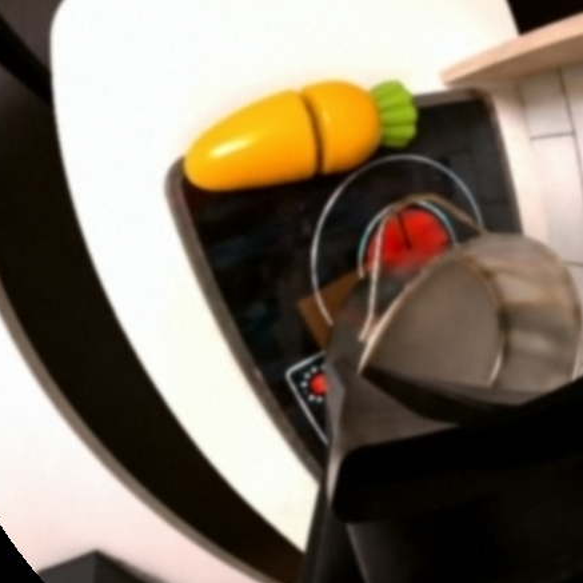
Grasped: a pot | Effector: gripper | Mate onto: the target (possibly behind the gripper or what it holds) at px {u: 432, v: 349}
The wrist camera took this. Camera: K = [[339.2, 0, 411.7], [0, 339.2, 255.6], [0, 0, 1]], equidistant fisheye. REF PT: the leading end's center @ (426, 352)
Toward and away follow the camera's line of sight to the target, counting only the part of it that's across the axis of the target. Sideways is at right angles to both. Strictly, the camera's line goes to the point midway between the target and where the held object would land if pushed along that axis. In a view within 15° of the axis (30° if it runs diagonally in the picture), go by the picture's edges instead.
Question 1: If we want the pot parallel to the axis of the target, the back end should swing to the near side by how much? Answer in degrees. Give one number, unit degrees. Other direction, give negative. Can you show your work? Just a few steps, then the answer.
If it were straight, the pot would be seen about 43° from end-on
It's seen about 38° from end-on
Its back end leans 43 - 38 = 5° to the near side, so its leading end points to the far side
=> -5

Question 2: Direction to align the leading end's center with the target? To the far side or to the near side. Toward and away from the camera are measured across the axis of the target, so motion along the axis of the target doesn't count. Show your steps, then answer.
Leading end at (426, 352), target at (432, 349)
Gap along the axis ≈ 18.2 mm
Pushed straight on, it lands at (406, 341)
Its miss has a component of 26.1 px to the near side
Scale that way ≈ 1.33 px/mm
Offset = 26.1 / 1.33 = 19.6 mm
=> Far side

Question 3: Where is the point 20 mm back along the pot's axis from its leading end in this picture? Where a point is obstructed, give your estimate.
(449, 365)

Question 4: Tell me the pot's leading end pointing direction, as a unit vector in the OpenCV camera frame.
[-0.50, -0.06, 0.86]

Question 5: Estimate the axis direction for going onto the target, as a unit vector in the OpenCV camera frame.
[-0.56, -0.10, 0.82]

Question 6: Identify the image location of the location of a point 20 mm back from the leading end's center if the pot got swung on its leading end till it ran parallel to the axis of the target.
(452, 366)

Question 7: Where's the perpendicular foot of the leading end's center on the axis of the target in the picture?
(452, 360)
